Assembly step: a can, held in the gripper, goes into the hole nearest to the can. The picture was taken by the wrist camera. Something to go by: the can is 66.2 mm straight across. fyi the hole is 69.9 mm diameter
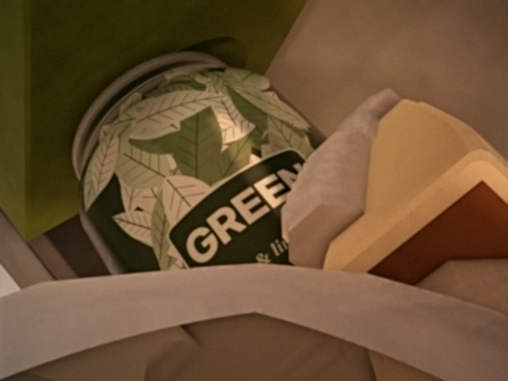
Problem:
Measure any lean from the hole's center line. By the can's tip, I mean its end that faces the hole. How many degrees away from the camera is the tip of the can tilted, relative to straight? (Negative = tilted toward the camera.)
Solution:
19°
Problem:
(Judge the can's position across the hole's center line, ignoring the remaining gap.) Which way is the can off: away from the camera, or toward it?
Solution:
toward
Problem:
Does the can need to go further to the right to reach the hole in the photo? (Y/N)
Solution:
Y
